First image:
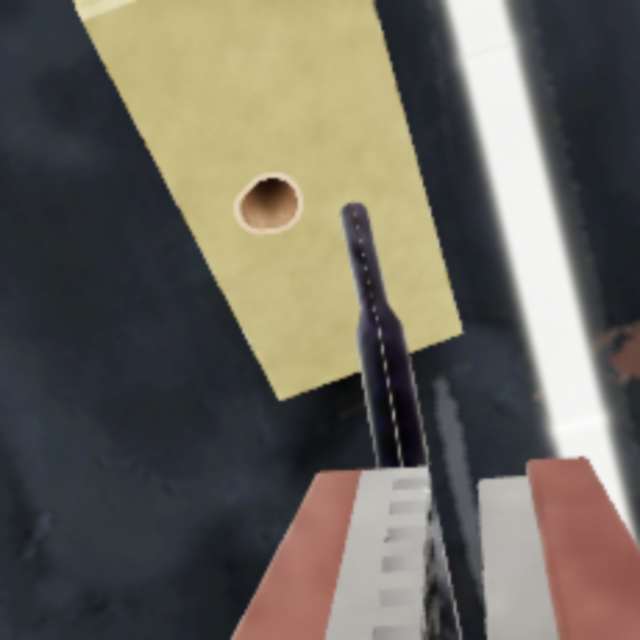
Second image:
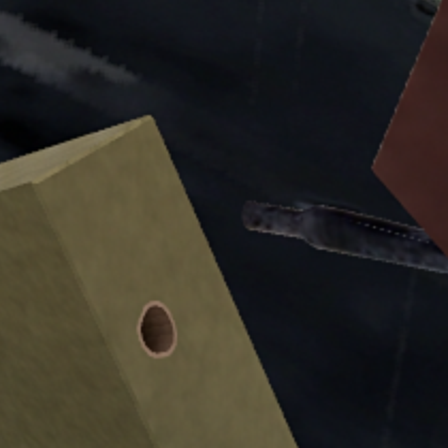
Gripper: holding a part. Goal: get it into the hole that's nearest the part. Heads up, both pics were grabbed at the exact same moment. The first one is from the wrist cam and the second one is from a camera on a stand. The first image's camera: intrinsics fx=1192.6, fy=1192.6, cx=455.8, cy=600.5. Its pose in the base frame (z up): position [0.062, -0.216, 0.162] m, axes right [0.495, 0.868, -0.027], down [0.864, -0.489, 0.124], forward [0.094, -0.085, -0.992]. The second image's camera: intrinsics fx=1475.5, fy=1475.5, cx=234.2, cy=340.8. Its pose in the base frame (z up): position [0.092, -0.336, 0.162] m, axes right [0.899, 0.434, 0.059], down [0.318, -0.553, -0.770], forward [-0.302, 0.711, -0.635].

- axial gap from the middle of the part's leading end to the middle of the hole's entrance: 13.6 mm
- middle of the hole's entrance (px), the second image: [157, 329]
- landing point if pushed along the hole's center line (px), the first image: [309, 94]
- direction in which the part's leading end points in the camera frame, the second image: [-0.72, -0.18, 0.67]
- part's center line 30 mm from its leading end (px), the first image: [439, 598]

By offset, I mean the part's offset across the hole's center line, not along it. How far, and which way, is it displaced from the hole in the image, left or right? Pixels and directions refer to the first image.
6.0 mm right

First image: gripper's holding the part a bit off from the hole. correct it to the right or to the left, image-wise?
to the left
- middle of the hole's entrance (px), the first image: [270, 204]

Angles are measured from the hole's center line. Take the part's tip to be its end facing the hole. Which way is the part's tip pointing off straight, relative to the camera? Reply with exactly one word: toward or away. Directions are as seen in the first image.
toward

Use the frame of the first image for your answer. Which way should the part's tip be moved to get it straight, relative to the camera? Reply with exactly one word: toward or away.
away
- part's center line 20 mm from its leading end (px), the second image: [395, 239]
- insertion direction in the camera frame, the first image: [-0.29, -0.83, 0.48]
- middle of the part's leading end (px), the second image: [246, 214]
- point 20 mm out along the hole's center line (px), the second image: [290, 305]

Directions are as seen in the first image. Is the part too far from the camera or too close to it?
Too close to the camera, by 9.0 mm.

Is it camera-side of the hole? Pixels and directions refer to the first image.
Yes.
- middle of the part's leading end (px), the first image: [352, 210]
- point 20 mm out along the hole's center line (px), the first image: [326, 377]

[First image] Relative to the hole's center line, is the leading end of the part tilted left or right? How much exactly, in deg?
right, 6.5 degrees

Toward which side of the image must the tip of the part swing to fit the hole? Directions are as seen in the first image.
Left
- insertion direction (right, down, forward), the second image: [-0.72, 0.12, 0.68]
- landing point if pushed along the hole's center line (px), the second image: [159, 236]

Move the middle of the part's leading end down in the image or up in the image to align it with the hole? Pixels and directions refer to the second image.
down
